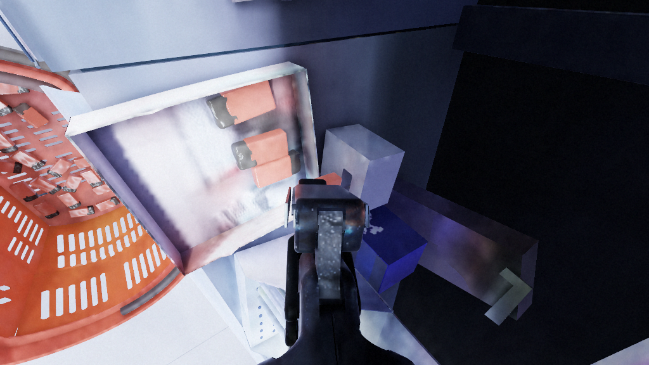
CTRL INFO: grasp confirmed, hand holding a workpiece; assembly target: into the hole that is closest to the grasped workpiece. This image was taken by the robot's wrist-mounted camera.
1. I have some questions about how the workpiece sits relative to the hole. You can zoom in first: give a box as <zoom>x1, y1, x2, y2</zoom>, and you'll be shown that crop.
<zoom>290, 120, 390, 220</zoom>
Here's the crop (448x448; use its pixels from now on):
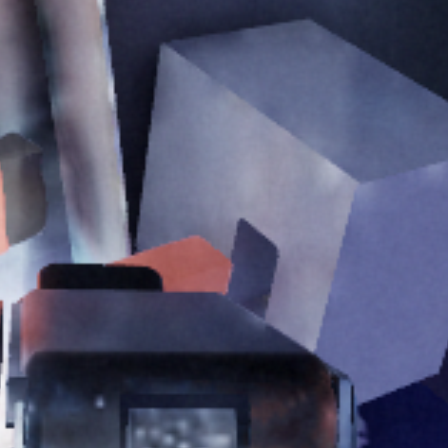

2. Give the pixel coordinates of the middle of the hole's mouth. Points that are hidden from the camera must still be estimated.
(249, 280)

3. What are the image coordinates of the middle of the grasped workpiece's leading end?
(209, 291)

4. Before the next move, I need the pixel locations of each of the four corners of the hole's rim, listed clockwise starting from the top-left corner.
(238, 214), (280, 248), (259, 344), (220, 309)

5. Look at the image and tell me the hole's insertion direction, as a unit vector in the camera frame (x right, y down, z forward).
[0.83, -0.24, 0.50]

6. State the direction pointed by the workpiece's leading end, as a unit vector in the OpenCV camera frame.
[0.79, -0.27, 0.54]

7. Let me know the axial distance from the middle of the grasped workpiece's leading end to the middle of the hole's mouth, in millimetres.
12.4 mm

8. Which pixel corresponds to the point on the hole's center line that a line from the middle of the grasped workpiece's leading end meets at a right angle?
(200, 295)

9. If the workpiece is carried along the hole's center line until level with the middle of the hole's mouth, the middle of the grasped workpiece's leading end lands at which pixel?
(258, 276)

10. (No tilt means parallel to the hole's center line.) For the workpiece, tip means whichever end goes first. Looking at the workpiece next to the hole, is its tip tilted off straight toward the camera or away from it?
Its tip is tilted off away from the camera.

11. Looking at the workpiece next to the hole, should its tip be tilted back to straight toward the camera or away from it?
Its tip should be tilted back toward the camera.

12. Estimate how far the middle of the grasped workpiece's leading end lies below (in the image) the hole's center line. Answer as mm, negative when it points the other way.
-0.2

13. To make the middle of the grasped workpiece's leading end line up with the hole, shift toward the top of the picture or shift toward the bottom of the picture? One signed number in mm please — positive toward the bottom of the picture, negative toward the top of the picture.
0.2

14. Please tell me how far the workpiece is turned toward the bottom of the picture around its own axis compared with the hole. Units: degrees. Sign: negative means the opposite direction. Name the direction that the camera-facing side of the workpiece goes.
0

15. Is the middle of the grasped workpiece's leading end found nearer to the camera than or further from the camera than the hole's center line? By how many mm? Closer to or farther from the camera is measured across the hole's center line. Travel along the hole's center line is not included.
nearer, 3.7 mm

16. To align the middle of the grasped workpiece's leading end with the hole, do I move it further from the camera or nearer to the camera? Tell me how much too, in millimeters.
further, 3.7 mm
